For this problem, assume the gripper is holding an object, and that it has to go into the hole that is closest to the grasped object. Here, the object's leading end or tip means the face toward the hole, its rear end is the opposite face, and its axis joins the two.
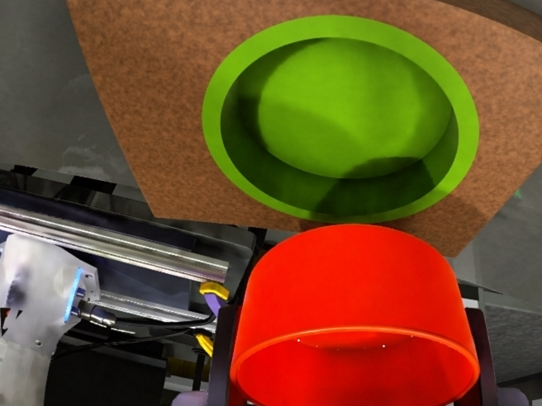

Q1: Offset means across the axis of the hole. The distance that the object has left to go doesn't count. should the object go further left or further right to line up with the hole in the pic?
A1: further left
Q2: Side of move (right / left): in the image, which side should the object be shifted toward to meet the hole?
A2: Left
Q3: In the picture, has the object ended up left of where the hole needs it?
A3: No
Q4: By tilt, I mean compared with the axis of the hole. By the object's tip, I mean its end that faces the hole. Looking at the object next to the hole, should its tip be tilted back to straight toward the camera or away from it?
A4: Its tip should be tilted back toward the camera.
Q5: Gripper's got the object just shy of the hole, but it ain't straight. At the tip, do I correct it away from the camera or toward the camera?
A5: Toward
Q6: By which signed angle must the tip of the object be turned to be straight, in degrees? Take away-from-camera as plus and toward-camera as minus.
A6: -14°
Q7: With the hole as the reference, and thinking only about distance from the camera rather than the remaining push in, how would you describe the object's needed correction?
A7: Closer to the camera
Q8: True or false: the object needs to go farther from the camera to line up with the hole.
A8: False
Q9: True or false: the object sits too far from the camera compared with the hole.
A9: True
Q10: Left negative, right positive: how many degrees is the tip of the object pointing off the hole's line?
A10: -4°
